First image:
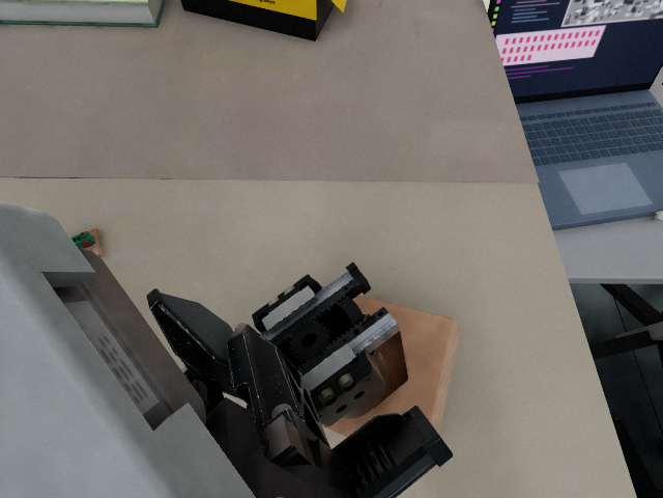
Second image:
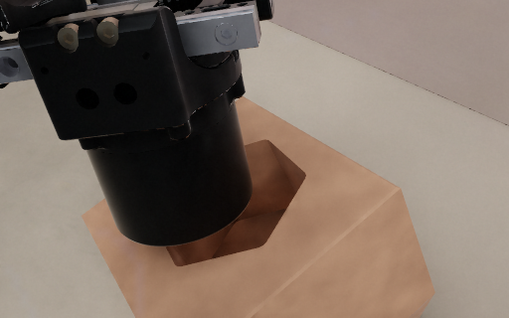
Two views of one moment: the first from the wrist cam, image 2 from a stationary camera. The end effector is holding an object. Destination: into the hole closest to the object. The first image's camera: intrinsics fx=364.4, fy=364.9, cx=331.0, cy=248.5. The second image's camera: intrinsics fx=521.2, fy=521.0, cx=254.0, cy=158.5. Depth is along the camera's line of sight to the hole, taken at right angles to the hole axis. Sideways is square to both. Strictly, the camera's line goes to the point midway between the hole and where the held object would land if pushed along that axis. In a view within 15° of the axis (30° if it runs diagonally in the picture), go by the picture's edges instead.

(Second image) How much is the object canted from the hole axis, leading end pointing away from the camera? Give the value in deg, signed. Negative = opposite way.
-2.5

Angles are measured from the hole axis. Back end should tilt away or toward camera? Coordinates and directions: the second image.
toward

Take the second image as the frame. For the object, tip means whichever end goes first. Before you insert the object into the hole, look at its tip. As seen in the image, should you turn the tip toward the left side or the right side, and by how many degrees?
The right side, 15.3 degrees
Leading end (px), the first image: (348, 376)
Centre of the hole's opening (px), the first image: (363, 359)
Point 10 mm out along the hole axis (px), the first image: (358, 358)
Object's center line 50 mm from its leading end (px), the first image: (321, 351)
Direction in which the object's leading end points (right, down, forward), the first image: [0.32, 0.53, 0.79]
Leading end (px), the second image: (185, 202)
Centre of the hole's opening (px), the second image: (225, 197)
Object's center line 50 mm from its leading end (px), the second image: (145, 70)
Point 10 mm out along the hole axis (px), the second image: (213, 178)
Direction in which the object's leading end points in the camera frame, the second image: [0.17, 0.84, 0.51]
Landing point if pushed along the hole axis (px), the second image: (193, 213)
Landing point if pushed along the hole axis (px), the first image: (352, 376)
